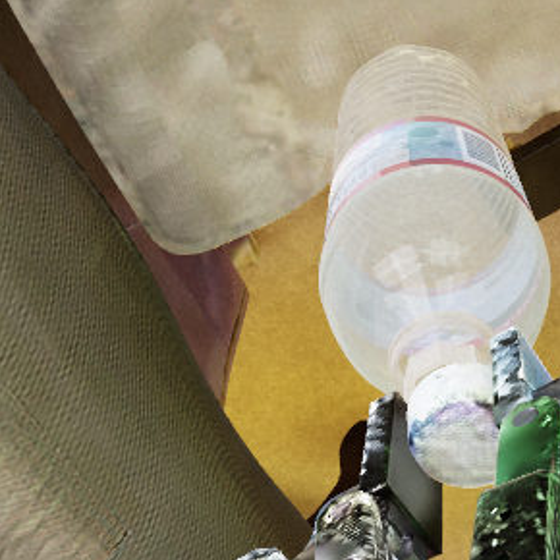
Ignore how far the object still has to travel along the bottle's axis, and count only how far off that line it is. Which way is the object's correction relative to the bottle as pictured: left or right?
Left

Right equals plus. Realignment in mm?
-4 mm

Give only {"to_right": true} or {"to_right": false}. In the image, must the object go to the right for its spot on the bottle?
{"to_right": false}

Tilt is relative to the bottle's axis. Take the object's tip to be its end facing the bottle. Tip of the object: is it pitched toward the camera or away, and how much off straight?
Away, 6°

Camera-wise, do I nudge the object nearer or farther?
farther

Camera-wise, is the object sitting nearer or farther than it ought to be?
nearer

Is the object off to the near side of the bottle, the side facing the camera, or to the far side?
near

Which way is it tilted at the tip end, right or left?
right

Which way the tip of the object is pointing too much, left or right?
It points too much to the right.

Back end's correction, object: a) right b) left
a
